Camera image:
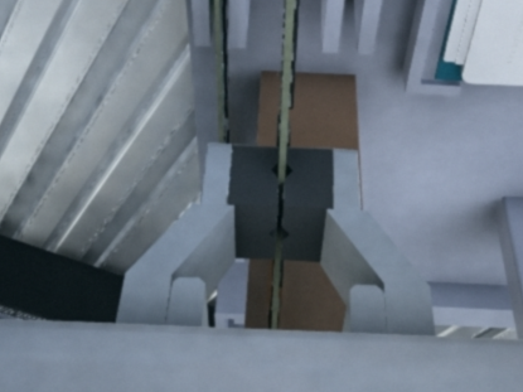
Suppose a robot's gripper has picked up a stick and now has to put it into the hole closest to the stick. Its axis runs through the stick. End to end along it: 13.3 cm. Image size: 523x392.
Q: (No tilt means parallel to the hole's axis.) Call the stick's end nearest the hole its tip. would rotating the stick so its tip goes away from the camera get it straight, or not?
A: yes
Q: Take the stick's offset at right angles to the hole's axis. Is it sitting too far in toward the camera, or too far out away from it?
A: Too far in toward the camera
